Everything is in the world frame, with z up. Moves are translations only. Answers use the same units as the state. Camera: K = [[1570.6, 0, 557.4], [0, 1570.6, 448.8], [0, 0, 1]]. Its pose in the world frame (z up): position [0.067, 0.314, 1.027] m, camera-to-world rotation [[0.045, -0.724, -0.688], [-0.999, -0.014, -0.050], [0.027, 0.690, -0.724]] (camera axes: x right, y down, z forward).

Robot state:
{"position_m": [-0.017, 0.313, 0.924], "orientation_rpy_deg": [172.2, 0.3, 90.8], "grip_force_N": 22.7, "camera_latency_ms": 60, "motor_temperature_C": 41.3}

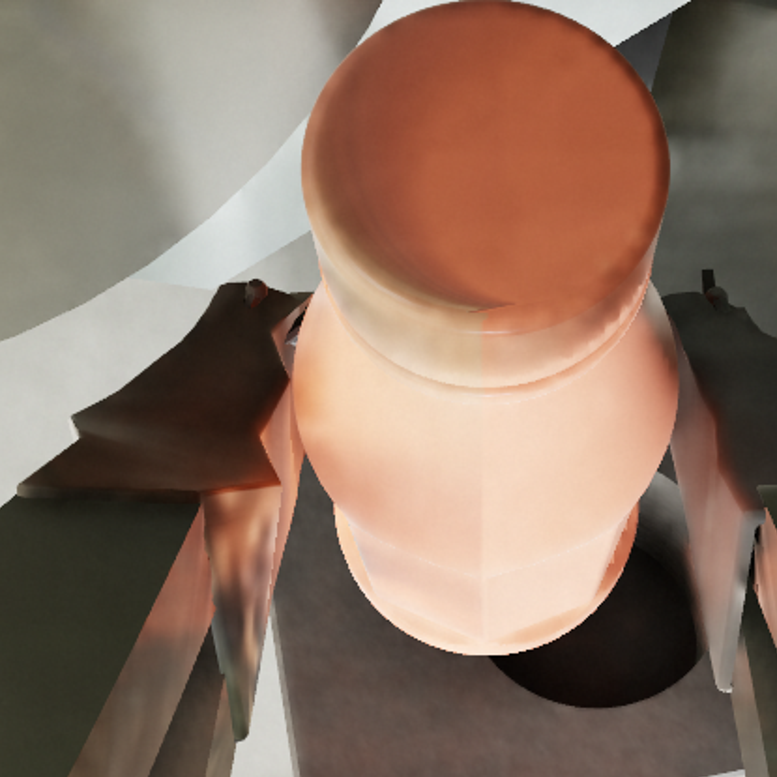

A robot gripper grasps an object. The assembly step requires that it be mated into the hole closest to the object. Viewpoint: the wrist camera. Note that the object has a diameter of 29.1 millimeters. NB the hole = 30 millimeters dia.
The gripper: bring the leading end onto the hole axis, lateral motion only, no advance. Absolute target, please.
[-0.017, 0.301, 0.923]
